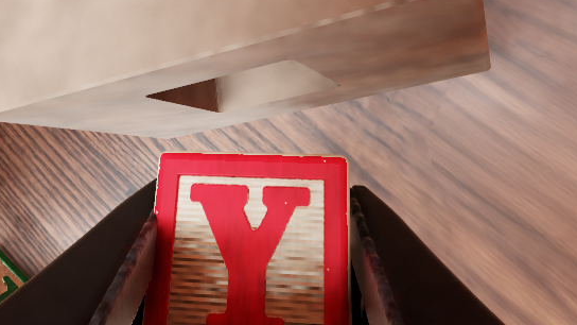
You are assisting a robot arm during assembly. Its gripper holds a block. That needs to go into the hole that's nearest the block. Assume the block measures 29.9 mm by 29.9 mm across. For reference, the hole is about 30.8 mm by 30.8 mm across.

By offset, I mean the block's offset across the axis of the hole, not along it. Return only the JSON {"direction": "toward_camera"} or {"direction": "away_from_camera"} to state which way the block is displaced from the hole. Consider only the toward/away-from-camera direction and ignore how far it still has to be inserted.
{"direction": "toward_camera"}
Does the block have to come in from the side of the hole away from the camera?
No
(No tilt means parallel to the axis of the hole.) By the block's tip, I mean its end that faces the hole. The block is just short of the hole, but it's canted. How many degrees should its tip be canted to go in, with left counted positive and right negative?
+10°
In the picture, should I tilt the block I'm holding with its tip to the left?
Yes
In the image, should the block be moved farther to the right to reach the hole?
No
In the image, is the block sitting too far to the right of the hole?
Yes
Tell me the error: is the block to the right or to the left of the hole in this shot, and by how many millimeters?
To the right, 1.0 millimeters
